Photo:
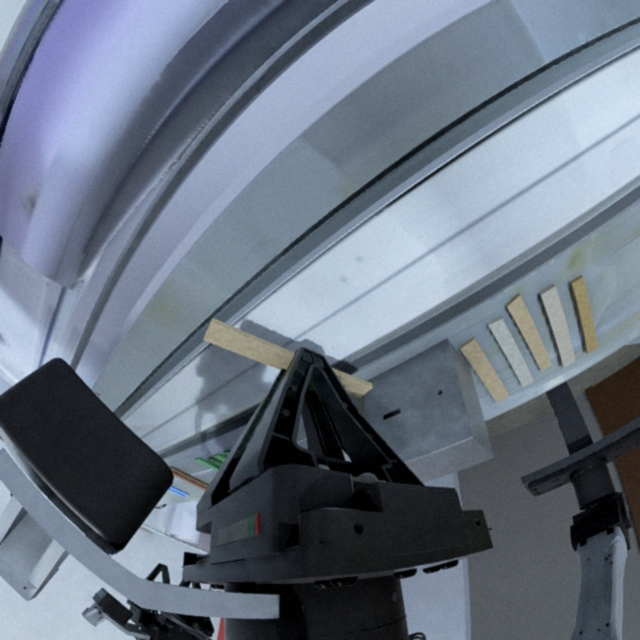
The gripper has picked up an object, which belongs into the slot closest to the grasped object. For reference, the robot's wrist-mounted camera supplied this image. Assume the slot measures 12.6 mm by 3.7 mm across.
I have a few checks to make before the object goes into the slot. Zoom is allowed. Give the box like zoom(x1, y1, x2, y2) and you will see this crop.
zoom(310, 310, 430, 430)
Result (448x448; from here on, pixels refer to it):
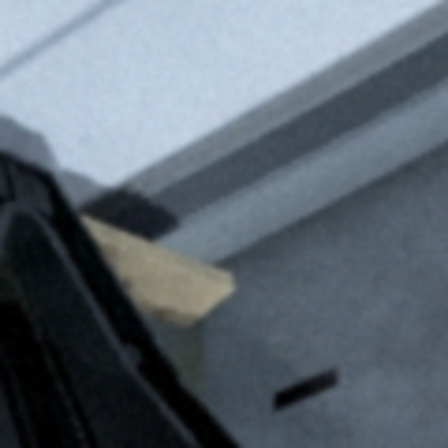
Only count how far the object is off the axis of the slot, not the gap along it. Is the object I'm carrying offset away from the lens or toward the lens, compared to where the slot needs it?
It's offset toward the lens.
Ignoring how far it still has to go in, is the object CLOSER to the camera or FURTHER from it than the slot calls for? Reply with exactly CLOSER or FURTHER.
CLOSER
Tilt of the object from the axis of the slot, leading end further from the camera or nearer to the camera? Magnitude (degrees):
Nearer, 2 degrees
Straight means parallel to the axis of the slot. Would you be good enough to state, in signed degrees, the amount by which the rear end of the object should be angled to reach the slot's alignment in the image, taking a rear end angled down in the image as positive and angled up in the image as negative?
-15°
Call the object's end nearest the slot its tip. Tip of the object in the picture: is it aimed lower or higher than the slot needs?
higher
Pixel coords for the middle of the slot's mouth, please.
[305, 389]
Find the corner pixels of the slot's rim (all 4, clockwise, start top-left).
[274, 393], [335, 366], [337, 384], [275, 411]
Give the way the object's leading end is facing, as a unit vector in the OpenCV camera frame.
[0.83, 0.38, 0.41]
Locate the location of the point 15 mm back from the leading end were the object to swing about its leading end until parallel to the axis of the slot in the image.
[147, 251]
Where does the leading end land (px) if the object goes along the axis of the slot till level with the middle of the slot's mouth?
[339, 401]
